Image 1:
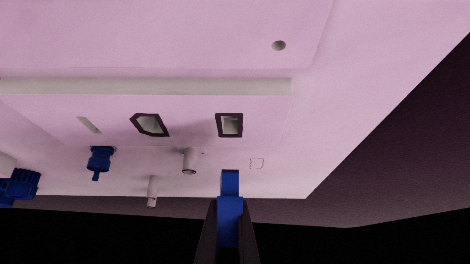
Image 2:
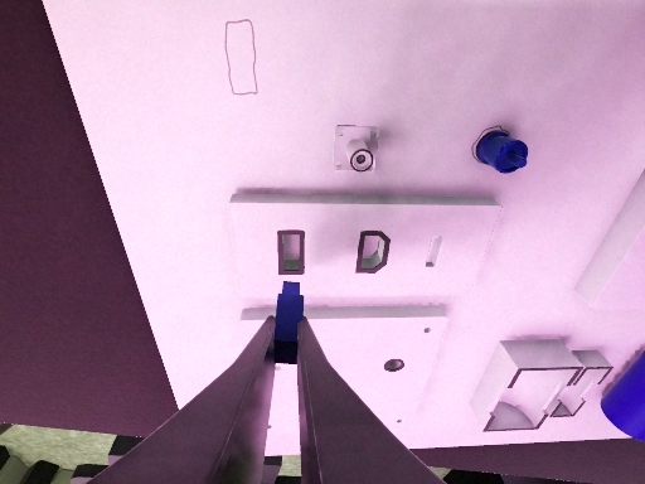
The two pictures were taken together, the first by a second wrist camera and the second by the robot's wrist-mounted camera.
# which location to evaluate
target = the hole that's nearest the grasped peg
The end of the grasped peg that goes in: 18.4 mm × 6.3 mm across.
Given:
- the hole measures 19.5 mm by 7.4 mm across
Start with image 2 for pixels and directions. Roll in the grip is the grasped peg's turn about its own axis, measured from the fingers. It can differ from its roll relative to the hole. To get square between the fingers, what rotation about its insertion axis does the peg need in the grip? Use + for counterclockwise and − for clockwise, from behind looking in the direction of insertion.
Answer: 5°
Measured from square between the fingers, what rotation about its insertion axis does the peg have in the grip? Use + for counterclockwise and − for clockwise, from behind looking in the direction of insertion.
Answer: -5°
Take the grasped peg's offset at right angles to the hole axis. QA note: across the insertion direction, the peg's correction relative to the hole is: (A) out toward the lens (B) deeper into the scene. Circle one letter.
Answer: A
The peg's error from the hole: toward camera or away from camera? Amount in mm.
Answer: Away from camera, 6 mm.
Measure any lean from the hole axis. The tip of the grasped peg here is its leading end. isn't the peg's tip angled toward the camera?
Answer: no
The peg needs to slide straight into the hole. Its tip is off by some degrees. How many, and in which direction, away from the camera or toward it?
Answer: 5 degrees, away from the camera.
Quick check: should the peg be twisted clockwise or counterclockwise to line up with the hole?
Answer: counterclockwise
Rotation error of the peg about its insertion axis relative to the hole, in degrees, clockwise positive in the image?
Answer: +6
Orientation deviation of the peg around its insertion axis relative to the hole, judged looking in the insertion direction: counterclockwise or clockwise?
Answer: clockwise
